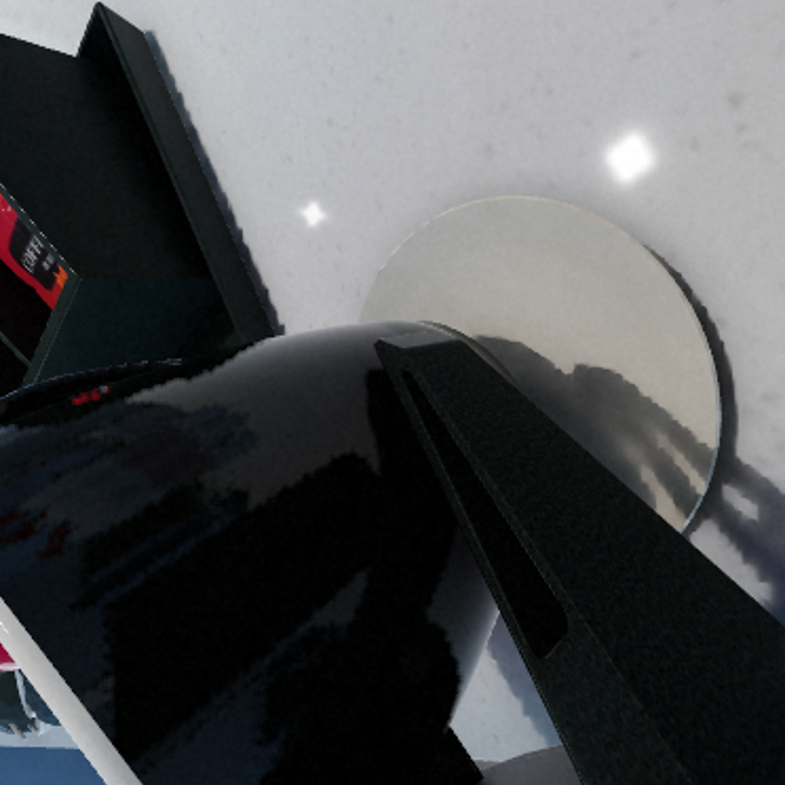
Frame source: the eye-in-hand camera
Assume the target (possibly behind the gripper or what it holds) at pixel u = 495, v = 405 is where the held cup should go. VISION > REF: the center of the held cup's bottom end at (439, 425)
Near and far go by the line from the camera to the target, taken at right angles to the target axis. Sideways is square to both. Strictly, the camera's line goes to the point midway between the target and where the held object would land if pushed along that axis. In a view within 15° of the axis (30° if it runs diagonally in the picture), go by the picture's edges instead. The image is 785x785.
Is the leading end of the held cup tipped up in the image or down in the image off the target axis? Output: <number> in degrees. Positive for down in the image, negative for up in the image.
-11
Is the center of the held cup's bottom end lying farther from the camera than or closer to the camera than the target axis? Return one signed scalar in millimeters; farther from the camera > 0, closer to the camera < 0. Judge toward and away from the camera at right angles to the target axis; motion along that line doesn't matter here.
+12.2
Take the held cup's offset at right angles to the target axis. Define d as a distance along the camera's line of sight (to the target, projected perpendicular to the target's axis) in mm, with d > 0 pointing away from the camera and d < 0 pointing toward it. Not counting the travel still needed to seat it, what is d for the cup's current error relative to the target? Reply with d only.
12.2
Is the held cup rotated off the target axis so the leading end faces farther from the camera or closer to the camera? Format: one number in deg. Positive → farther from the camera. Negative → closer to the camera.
-8
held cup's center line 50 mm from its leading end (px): (304, 539)
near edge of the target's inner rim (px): (680, 316)
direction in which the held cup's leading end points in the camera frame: [0.54, -0.40, 0.74]
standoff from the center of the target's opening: 13.0 mm
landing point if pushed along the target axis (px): (462, 414)
